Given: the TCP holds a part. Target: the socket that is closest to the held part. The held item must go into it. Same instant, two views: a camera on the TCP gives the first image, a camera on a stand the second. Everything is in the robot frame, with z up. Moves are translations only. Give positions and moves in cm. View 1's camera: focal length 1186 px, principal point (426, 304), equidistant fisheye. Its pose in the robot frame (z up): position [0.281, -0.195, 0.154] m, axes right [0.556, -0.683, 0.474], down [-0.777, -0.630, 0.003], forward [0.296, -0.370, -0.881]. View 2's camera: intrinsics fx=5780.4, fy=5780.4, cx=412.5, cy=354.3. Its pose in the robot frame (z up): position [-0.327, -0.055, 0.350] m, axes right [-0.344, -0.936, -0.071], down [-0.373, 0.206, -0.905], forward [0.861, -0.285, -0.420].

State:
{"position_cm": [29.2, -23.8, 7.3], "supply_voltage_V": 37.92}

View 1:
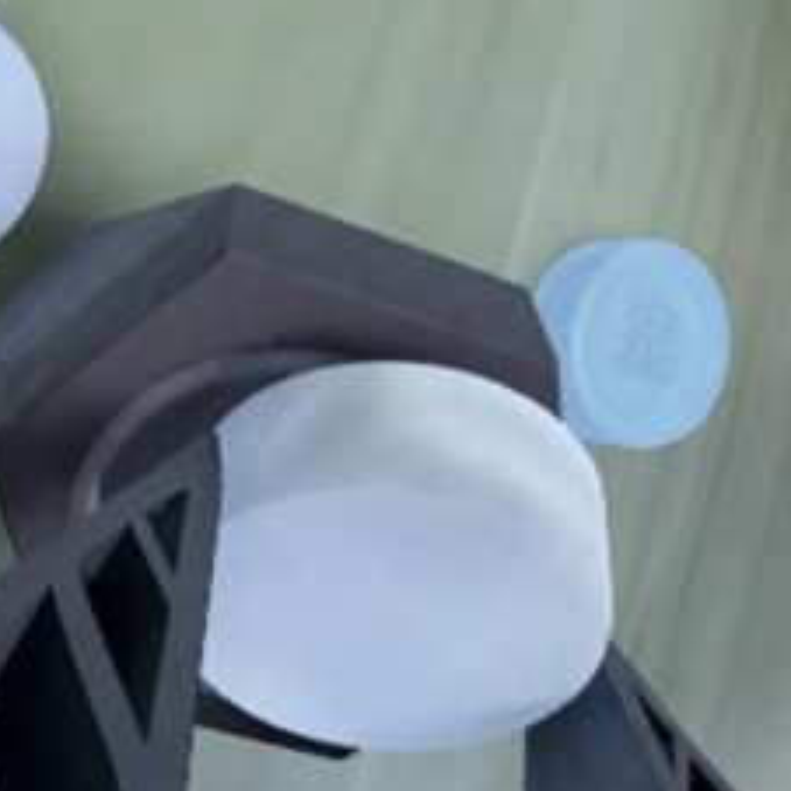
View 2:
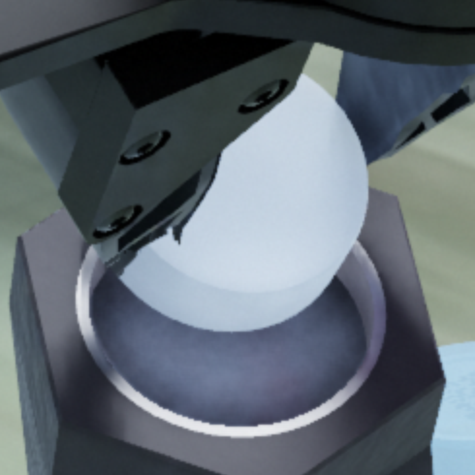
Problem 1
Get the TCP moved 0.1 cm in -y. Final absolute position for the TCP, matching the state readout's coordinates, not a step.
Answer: [29.2, -23.9, 7.3]
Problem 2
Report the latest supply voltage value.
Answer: 37.92 V
